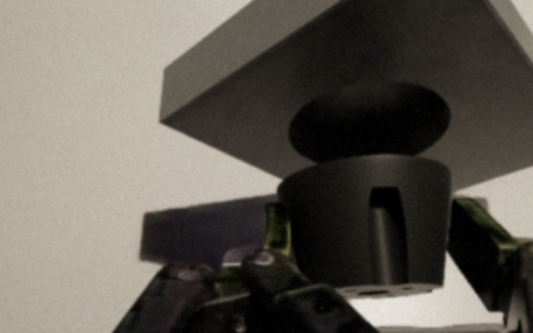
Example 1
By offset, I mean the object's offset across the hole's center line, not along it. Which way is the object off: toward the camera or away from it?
Toward the camera, 8.5 mm.
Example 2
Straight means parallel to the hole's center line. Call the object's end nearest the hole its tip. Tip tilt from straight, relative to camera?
7° toward the camera.
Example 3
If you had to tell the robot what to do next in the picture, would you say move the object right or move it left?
I'd say move it right.
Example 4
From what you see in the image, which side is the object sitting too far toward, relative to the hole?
The left
